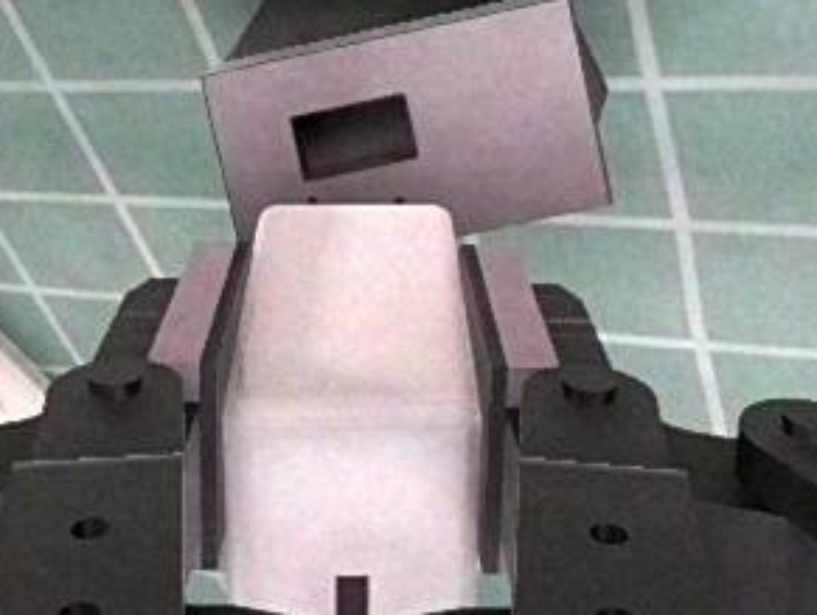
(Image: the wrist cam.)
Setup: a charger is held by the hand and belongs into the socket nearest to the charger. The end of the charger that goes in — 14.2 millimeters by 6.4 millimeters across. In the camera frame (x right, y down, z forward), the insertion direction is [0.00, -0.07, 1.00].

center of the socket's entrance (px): (354, 137)
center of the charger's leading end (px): (356, 215)
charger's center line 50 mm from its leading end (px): (353, 404)
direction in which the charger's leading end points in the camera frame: [-0.02, -0.29, 0.96]
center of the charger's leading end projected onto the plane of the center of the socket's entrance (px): (357, 202)

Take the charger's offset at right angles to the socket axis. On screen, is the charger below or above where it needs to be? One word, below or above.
below

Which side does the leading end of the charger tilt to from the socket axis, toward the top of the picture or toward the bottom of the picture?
up

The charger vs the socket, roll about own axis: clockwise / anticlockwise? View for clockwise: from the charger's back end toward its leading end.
clockwise

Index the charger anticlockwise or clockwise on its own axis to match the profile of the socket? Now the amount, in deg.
anticlockwise, 13°
